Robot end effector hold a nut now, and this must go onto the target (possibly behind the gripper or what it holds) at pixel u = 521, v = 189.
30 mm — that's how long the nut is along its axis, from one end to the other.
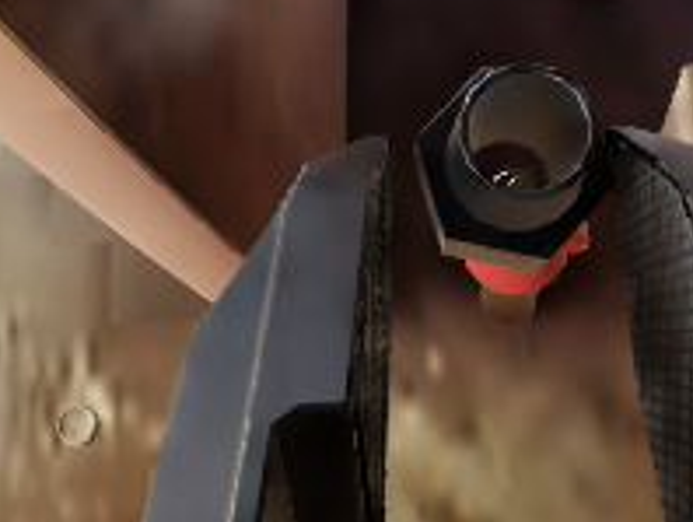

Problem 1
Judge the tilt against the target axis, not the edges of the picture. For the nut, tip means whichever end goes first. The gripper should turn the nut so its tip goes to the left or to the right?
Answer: So the tip goes to the right.
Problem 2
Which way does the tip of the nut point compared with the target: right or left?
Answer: Left
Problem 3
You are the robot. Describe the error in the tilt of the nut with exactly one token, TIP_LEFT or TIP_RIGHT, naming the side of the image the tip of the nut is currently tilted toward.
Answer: TIP_LEFT
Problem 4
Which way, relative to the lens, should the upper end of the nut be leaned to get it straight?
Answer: Away from the lens
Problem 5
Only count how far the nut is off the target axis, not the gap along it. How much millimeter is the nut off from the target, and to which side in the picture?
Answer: 2.3 mm to the left
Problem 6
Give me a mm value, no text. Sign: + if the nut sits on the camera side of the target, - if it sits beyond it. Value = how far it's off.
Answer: 4.8
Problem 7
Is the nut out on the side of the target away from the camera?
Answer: No
